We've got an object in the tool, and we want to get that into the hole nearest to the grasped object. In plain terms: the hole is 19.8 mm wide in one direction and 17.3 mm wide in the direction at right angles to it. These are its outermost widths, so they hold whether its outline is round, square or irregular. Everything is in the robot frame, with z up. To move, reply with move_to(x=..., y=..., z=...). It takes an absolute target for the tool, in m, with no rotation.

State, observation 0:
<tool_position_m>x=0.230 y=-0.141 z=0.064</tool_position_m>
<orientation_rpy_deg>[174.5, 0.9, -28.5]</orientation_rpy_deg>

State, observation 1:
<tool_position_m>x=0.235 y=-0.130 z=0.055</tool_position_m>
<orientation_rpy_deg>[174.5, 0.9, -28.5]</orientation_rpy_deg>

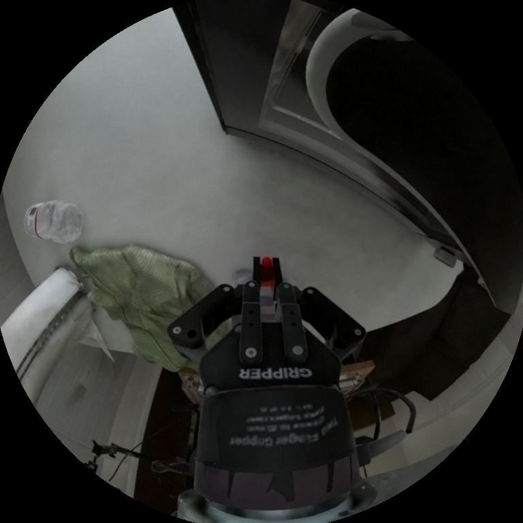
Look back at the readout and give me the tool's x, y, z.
x=0.235 y=-0.130 z=0.055
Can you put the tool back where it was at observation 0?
move_to(x=0.230, y=-0.141, z=0.064)
